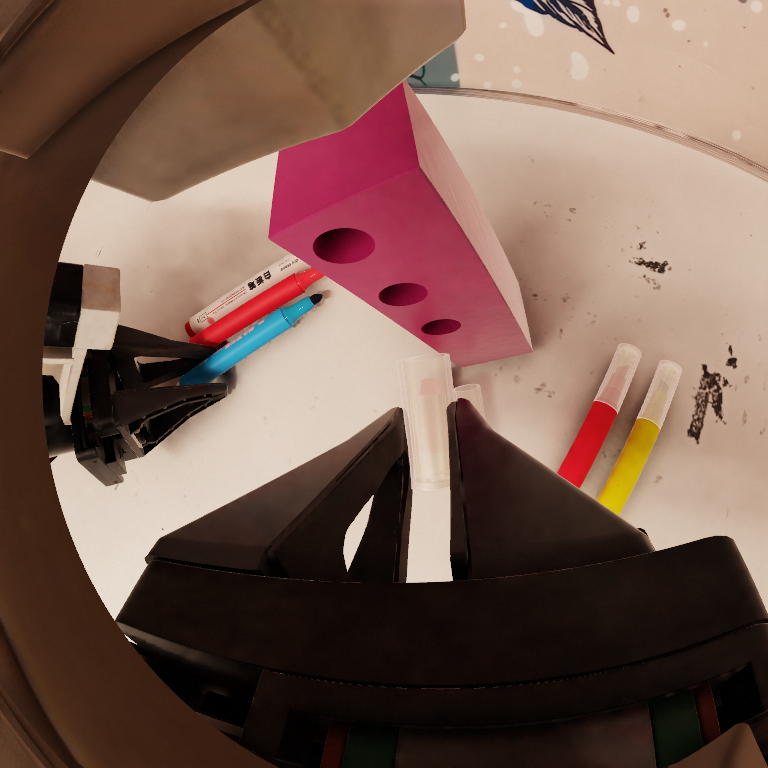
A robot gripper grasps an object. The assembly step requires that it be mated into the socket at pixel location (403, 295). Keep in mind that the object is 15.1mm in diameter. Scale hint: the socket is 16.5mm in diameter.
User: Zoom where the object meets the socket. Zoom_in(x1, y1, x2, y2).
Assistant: zoom_in(220, 130, 580, 490)
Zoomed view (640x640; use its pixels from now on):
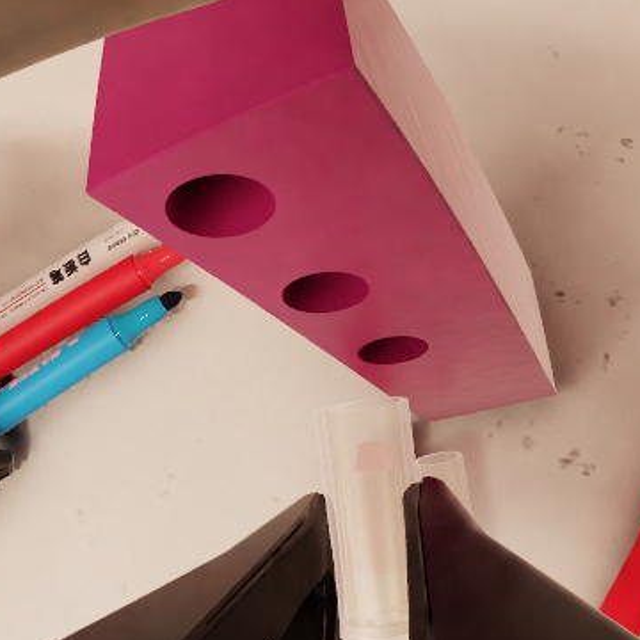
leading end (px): (360, 404)
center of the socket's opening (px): (325, 293)
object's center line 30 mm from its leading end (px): (381, 592)
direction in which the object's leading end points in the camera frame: [-0.11, -0.99, 0.05]
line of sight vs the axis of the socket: 62 degrees
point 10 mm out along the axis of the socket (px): (330, 341)
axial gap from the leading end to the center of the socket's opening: 26.3 mm
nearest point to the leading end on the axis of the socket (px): (338, 427)
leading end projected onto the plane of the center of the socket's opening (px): (344, 260)

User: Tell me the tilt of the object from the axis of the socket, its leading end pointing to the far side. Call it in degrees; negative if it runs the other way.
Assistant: -12

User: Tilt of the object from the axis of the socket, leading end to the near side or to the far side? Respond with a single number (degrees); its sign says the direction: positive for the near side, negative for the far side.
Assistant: 12

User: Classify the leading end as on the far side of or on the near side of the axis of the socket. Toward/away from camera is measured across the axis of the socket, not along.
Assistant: near side

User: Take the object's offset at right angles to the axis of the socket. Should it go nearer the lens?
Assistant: No
